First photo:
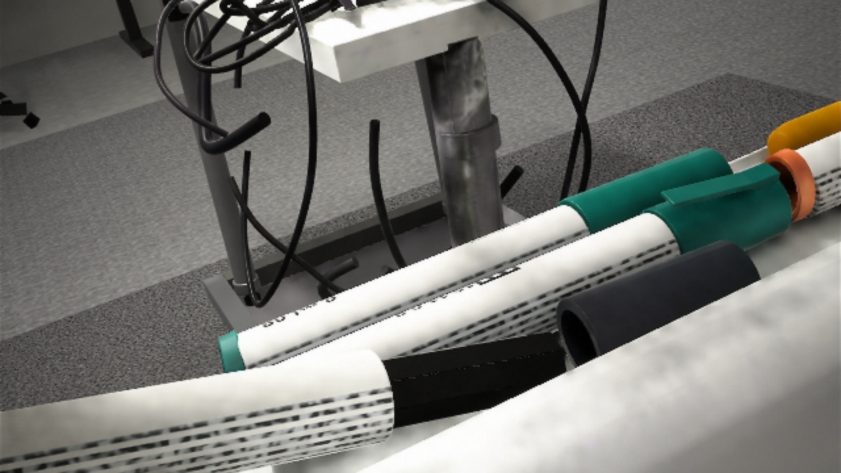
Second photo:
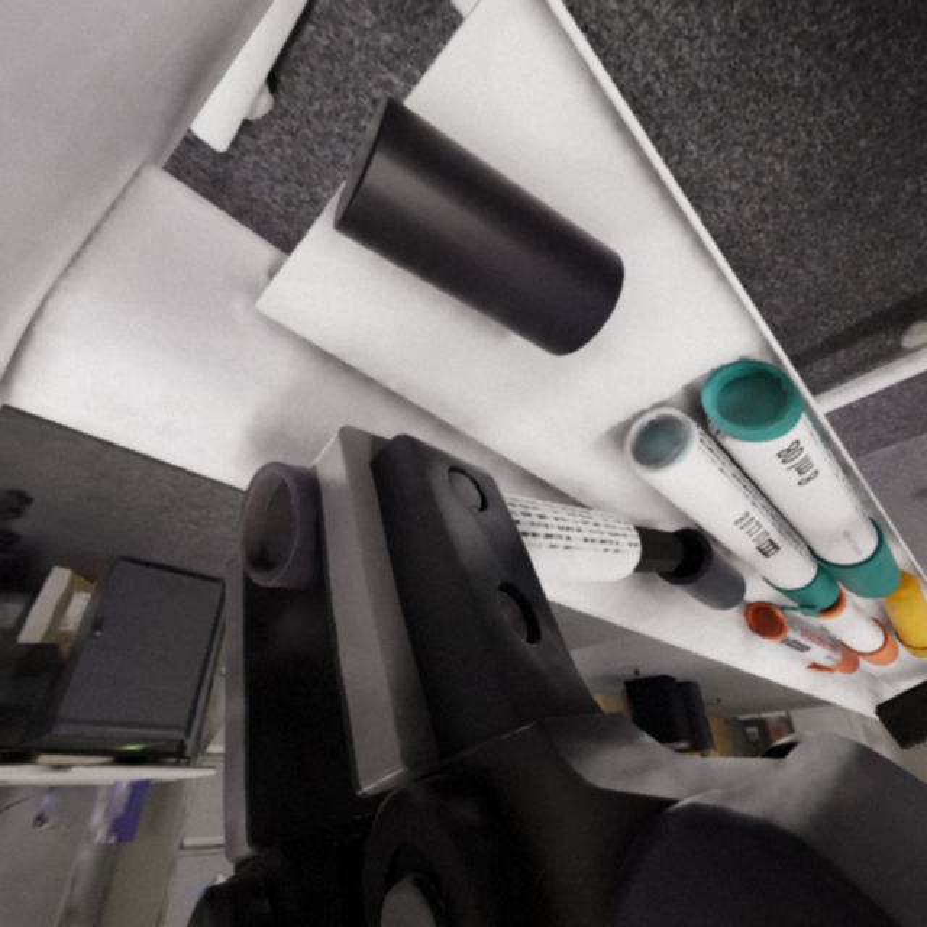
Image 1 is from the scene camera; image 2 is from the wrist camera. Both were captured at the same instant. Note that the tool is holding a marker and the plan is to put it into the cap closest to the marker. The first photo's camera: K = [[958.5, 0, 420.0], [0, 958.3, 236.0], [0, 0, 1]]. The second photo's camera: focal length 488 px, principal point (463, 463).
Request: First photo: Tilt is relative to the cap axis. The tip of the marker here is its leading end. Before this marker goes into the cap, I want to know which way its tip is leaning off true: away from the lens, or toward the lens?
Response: Away from the lens
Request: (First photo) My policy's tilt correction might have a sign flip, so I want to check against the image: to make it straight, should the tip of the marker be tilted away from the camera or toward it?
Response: The tip should be tilted toward the camera.
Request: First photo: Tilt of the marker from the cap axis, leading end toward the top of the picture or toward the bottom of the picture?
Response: Down
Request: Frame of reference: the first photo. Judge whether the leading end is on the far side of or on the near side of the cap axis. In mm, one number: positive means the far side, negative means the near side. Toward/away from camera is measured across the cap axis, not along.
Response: -2.6
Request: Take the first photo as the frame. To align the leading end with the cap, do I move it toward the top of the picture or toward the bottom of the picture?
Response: Up
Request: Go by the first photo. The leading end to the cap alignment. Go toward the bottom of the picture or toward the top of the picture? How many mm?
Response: Up, 1.3 mm
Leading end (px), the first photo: (548, 363)
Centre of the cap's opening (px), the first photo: (580, 343)
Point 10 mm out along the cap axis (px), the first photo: (539, 360)
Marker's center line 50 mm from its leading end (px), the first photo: (318, 406)
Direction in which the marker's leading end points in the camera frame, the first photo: [0.91, -0.11, 0.40]
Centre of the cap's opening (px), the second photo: (681, 555)
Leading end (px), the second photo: (662, 551)
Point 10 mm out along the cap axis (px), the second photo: (669, 546)
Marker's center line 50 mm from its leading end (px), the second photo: (588, 544)
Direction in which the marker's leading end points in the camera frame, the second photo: [0.67, 0.16, 0.72]
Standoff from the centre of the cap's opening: 9.1 mm
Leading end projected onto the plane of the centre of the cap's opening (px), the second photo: (673, 559)
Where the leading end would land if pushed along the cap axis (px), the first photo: (587, 347)
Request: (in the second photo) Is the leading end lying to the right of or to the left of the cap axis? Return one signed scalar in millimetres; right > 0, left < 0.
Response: -2.8
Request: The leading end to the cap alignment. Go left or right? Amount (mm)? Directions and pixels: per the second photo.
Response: Right, 2.8 mm
